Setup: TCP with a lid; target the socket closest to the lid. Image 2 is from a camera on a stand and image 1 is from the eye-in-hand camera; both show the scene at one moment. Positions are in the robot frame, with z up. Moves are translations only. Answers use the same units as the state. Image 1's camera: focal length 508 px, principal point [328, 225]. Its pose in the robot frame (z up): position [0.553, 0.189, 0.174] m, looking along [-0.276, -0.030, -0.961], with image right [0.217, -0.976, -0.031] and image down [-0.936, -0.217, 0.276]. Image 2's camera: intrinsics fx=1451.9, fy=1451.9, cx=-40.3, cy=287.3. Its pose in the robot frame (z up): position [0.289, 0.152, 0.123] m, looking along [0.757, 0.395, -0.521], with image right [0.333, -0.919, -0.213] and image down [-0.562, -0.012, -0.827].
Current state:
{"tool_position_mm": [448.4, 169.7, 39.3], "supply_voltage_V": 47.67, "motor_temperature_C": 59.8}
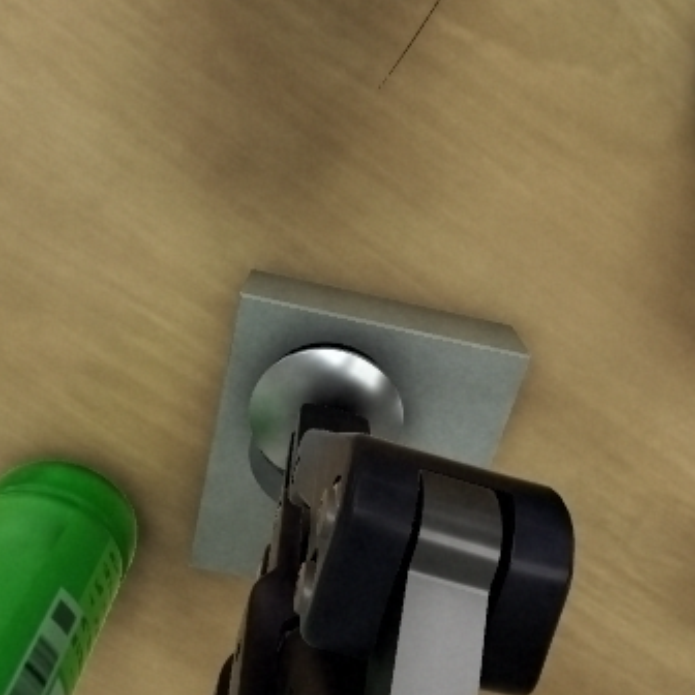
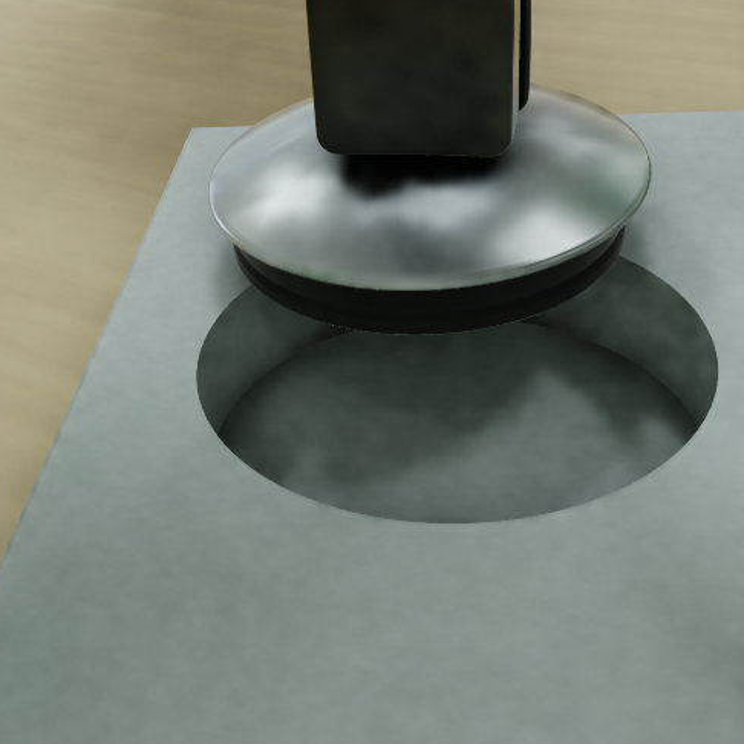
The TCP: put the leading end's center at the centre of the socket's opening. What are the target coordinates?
[424.6, 165.4, 37.8]
